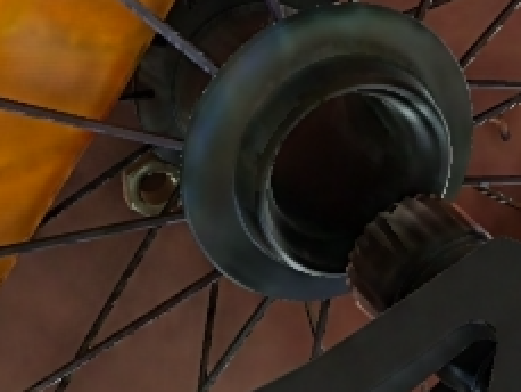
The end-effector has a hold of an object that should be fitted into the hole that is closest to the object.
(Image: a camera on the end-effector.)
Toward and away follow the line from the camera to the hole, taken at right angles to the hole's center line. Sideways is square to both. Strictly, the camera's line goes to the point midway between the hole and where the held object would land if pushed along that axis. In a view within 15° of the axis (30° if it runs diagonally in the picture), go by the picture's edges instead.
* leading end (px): [398, 246]
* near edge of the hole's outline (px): [298, 122]
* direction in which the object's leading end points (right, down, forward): [-0.60, -0.45, 0.66]
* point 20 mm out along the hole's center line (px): [418, 235]
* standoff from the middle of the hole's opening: 8.1 mm
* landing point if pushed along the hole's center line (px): [376, 226]
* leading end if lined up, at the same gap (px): [382, 202]
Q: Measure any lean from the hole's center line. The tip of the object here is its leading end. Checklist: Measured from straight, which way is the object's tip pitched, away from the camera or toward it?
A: The tip is pitched 11° toward the camera.
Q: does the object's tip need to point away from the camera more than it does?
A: yes
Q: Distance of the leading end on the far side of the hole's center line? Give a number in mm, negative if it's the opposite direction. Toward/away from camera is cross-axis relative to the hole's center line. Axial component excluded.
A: +9.3
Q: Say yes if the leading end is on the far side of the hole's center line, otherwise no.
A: yes
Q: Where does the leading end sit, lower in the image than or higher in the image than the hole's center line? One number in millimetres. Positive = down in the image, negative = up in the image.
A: +3.5
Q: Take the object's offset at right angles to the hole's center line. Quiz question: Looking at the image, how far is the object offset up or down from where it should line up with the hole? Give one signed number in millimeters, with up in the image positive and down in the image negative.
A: -3.5 mm
